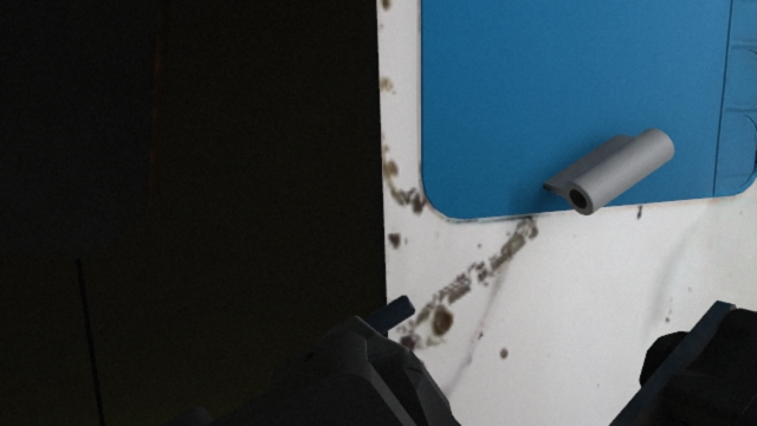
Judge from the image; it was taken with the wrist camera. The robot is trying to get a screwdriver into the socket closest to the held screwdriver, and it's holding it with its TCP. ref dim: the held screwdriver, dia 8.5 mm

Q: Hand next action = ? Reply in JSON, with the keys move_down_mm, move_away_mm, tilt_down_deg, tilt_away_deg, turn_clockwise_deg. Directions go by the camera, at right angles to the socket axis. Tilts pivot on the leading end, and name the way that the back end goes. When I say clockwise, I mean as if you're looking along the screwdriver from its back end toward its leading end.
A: {"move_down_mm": 3.4, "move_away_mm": 6.0, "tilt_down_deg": 2, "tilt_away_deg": -12, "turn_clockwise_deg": 0}
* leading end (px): (411, 302)
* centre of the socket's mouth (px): (578, 199)
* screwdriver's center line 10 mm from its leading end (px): (389, 316)
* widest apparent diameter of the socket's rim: 23 px
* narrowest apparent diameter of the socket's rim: 12 px
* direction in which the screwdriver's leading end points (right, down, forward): [0.84, -0.54, -0.01]
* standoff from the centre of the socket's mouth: 86.4 mm
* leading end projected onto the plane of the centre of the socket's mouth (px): (579, 188)
